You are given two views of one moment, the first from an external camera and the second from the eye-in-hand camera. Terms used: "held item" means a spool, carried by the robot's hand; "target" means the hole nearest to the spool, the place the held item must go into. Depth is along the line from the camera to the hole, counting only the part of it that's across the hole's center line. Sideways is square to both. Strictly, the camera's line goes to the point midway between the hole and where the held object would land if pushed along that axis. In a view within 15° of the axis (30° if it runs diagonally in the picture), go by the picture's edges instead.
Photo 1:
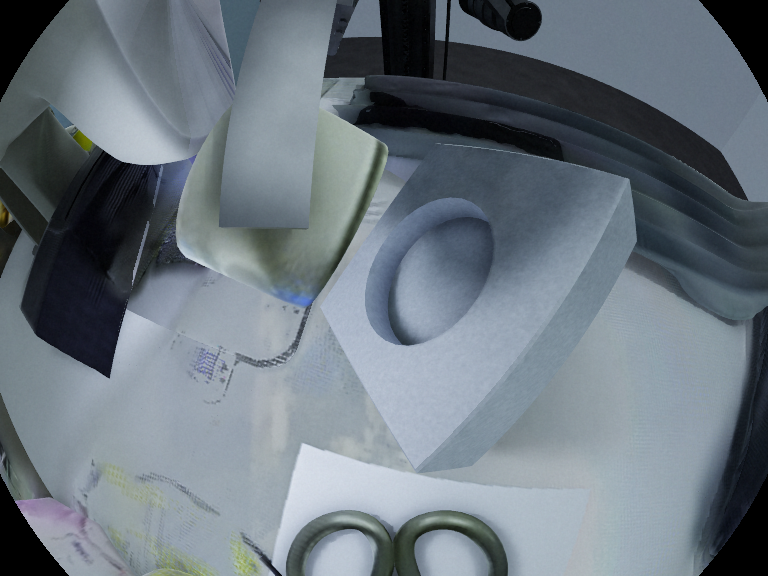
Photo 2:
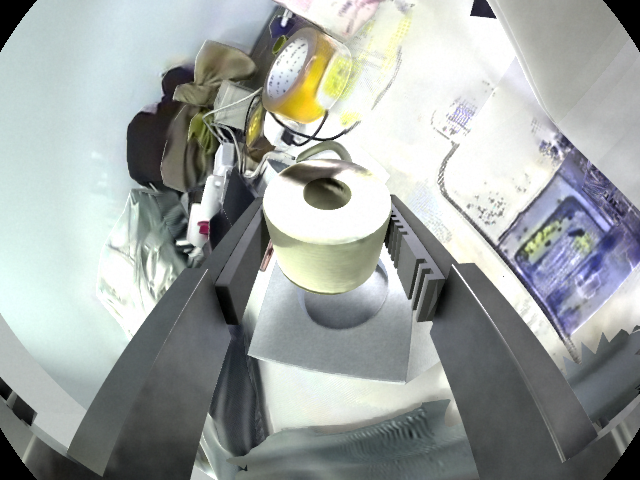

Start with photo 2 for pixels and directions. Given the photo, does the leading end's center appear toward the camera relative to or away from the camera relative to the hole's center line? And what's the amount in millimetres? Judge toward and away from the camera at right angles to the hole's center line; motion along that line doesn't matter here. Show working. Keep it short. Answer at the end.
Photo 2: leading end at (327,249), hole at (341,283)
Photo 1: leading end at (340,224), hole at (420,265)
Let g be the gap along the axis, d the offset away from photo 2's camera, and s the offset to the right in photo 2
s ≈ 1.4 mm
In photo 2 it looks 14.7 mm out along the axis: 0.47 g + 0.88 d - 0.01 s = 14.7
In photo 1 it looks 20.3 mm out along the axis: 0.76 g - 0.36 d + 0.54 s = 20.3
Solving: g = 26.8 mm, d = 2.4 mm
Answer: away, 2.4 mm
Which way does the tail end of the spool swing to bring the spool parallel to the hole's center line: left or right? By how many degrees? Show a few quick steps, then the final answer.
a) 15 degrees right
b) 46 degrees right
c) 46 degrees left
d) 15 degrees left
Leading end at (327,249)
30 mm back along its center line: (327,192)
If it were straight, that would be at (302,199)
The difference has a component of 24.9 px right
At about 3.15 px/mm, that's 24.9 / 3.15 = 7.9 mm
Its tail end leans asin(7.9 / 30) = 15° that way, so its leading end points left
Answer: d
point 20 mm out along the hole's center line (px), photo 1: (368,228)
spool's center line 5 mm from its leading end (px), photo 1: (321,215)
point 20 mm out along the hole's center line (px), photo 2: (331,263)
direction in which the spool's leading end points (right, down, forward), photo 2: [0.02, 0.63, 0.78]
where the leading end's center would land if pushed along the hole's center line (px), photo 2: (341,278)
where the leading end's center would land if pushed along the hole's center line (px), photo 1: (414,273)
